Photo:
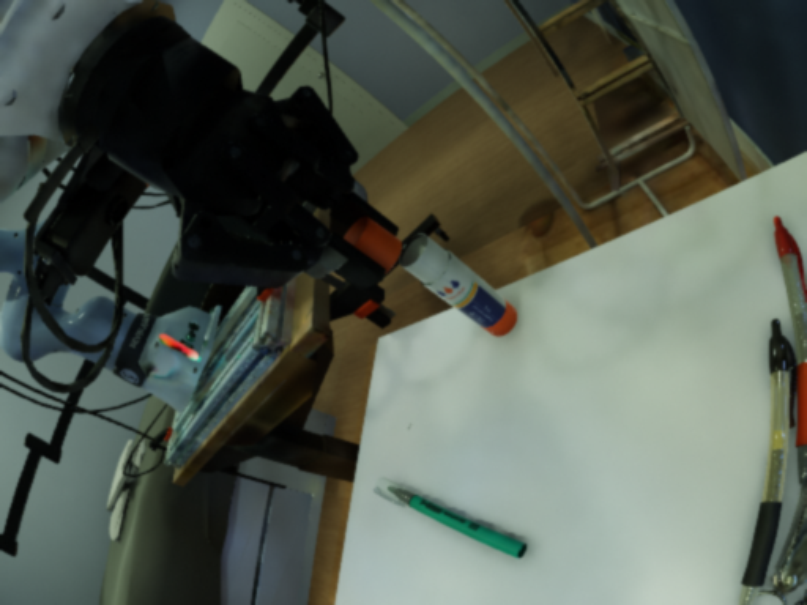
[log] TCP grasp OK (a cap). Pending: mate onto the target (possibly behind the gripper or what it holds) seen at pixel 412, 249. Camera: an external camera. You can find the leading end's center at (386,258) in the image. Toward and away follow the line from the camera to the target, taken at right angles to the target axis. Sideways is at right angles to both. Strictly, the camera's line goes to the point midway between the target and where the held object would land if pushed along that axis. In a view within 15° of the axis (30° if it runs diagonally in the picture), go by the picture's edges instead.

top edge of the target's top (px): (424,233)
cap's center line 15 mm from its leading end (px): (366,245)
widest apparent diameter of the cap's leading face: 47 px
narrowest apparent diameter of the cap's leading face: 19 px
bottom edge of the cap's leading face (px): (372,277)
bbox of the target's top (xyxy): [398, 233, 427, 266]
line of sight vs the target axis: 61°
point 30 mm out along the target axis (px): (375,221)
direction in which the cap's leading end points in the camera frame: [0.73, 0.47, 0.50]
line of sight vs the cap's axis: 66°
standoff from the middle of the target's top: 10 mm
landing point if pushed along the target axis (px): (398,267)
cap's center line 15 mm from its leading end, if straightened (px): (366,245)
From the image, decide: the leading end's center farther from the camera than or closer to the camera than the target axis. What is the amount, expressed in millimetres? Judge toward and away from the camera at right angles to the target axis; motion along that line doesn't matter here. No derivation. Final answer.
1 mm farther
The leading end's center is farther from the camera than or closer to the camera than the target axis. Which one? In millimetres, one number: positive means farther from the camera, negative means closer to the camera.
1
